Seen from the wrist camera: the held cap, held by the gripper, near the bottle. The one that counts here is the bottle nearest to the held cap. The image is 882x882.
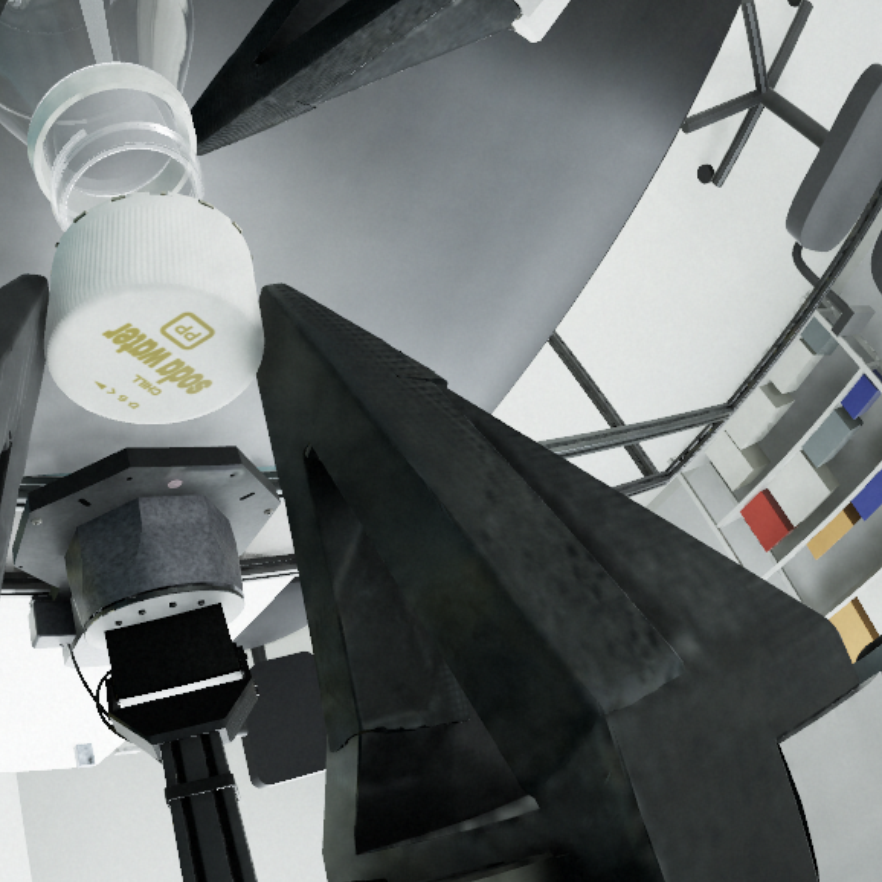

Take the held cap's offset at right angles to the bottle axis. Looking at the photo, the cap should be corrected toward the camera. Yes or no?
Yes
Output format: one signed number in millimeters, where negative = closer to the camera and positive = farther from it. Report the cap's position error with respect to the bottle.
2
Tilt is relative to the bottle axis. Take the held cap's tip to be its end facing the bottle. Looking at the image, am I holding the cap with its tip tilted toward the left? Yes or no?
No
